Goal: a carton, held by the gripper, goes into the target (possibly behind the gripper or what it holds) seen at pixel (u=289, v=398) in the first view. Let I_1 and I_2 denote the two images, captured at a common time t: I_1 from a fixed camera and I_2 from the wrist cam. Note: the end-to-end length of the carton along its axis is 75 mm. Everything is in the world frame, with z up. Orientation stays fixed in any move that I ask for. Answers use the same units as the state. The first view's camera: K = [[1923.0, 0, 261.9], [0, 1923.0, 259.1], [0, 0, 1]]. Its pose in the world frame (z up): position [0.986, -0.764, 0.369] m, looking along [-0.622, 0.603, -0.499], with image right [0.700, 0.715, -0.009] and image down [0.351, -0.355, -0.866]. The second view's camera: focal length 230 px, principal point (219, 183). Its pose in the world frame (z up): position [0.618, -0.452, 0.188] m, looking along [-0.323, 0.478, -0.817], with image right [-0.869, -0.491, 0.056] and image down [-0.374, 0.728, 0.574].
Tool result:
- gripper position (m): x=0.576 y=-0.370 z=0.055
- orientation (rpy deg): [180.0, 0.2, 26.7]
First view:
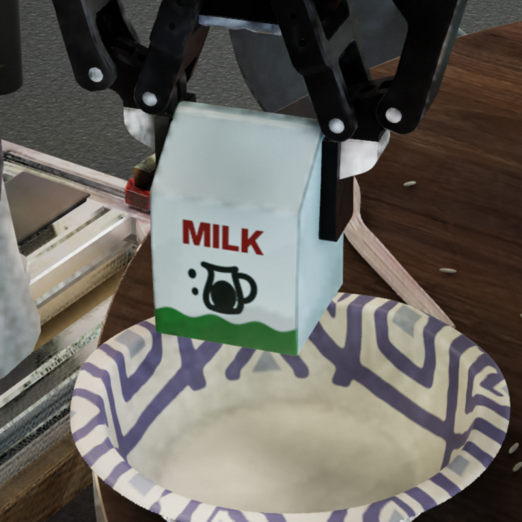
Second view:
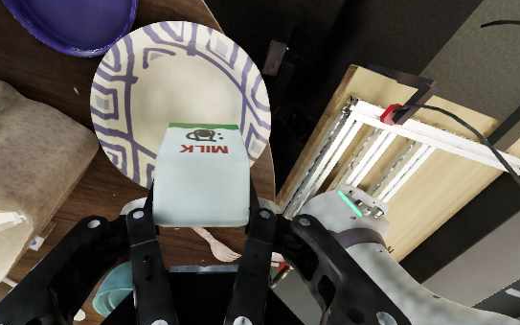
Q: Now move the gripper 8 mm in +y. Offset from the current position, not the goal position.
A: x=0.000 y=0.008 z=0.000
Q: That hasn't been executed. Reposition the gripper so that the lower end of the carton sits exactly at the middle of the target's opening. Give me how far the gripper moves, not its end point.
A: x=0.019 y=0.000 z=-0.027
